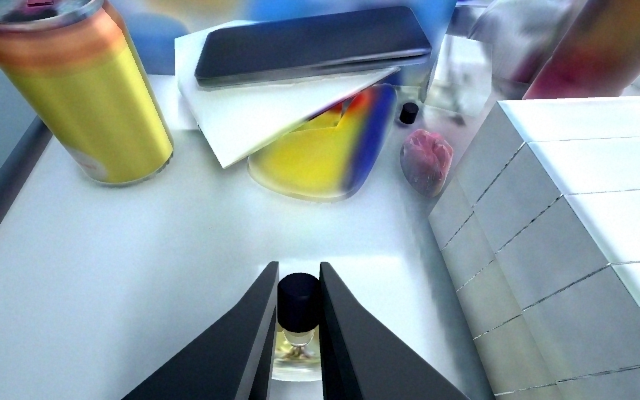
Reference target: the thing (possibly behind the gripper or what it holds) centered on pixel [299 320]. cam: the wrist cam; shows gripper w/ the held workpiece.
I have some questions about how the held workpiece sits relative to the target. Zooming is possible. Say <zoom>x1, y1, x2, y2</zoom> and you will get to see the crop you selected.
<zoom>250, 270, 350, 370</zoom>
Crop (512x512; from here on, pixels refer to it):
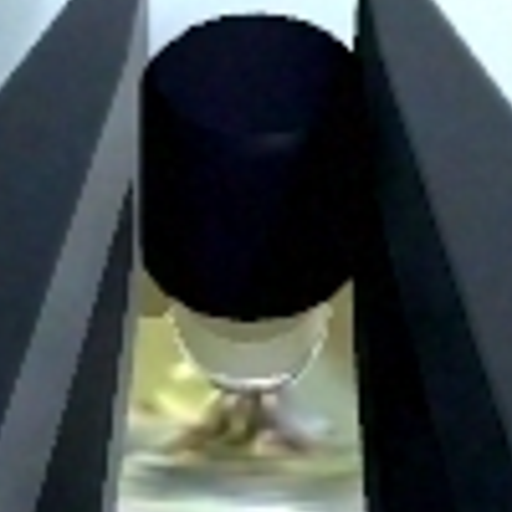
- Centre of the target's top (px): [251, 256]
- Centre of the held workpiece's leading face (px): [251, 245]
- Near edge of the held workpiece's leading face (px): [251, 329]
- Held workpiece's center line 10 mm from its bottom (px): [255, 122]
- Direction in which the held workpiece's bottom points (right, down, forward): [-0.05, 0.93, 0.36]
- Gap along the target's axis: 5 mm
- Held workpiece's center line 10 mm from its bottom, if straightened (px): [252, 198]
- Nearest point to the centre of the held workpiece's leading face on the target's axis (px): [251, 234]
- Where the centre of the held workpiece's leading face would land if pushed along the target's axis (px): [251, 266]
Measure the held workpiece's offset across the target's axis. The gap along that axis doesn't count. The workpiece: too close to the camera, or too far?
Too close
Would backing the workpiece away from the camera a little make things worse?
No
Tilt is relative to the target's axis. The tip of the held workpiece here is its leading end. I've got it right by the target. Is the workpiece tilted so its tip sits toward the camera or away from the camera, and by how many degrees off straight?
Tip toward the camera, 33°
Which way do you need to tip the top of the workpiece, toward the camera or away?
toward
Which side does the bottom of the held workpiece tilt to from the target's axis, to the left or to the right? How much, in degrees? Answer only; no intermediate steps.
Left, 1°
